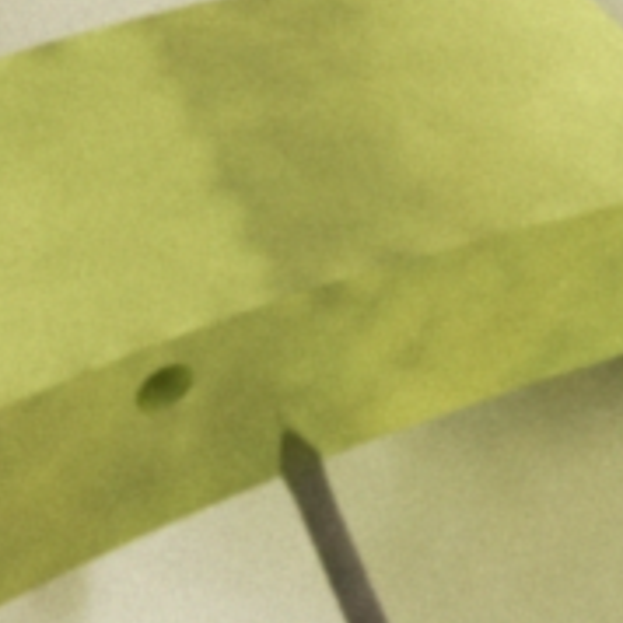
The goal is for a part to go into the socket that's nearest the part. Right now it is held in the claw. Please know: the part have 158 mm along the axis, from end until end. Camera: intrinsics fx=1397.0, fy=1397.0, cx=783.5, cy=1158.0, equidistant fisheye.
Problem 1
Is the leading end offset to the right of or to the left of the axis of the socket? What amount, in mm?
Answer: Right, 7.3 mm

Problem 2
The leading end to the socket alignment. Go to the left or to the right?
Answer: Left

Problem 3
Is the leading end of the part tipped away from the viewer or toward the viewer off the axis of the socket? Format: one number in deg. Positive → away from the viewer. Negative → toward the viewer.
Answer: -6

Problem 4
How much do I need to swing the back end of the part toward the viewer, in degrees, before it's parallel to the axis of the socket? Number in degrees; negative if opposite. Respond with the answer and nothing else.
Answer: 6

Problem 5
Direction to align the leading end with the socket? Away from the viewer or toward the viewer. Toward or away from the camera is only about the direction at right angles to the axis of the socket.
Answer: Toward

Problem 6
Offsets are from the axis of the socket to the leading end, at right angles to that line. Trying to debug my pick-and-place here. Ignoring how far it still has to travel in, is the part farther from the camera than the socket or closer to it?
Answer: Farther

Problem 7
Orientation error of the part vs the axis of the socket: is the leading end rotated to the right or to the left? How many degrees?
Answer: Right, 11 degrees

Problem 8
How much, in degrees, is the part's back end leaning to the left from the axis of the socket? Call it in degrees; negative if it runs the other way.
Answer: 11

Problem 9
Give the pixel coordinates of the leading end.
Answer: [277, 408]

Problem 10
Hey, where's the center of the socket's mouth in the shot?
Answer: [165, 388]

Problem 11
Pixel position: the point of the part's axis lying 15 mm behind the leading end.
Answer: [329, 533]

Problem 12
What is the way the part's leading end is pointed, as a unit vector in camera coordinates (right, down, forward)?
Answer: [-0.41, -0.90, -0.14]

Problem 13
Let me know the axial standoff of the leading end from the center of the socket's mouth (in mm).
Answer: 1.7 mm

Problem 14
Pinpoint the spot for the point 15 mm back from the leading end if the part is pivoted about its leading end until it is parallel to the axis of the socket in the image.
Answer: [352, 511]

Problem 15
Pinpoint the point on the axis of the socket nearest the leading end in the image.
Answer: [172, 399]
